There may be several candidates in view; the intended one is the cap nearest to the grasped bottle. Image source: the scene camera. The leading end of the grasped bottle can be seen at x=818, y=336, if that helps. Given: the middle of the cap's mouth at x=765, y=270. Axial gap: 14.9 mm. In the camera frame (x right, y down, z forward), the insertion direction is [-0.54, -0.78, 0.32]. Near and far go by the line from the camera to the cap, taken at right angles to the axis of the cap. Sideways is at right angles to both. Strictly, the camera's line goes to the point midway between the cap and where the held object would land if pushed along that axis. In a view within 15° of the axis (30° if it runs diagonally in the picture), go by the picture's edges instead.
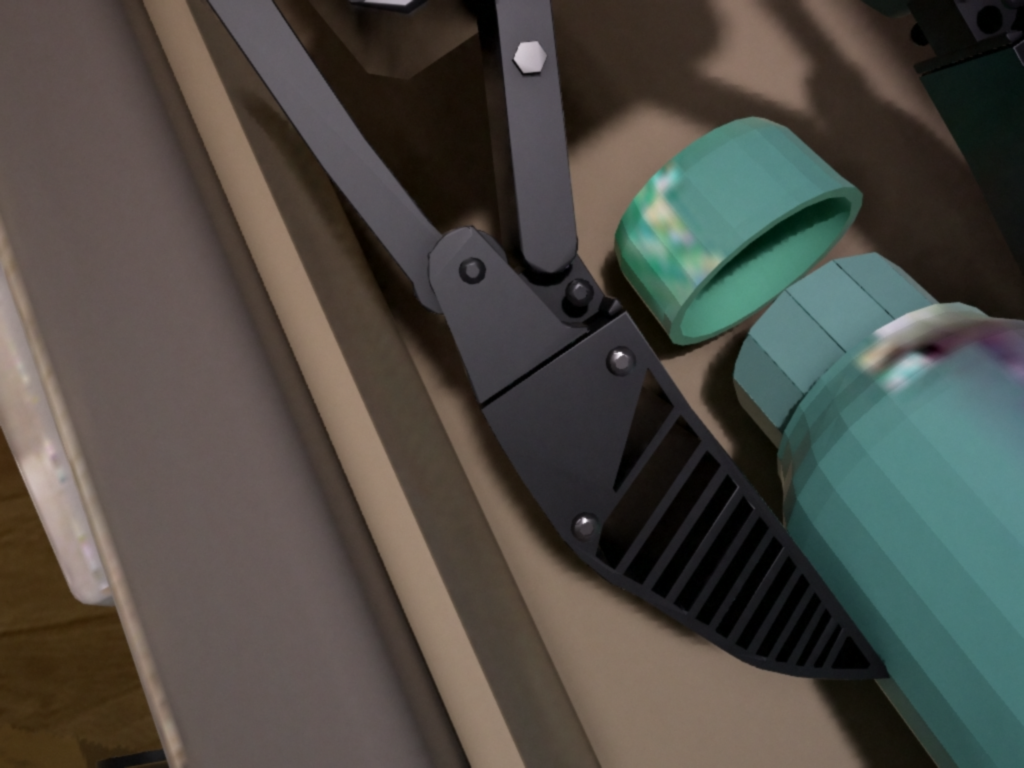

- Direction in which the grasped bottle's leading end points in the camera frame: [-0.44, -0.65, 0.62]
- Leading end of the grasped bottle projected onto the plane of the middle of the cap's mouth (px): x=764, y=270
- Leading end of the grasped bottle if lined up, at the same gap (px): x=820, y=336
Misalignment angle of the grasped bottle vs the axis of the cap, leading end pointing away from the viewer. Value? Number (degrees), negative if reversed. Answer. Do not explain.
19
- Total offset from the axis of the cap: 1 mm
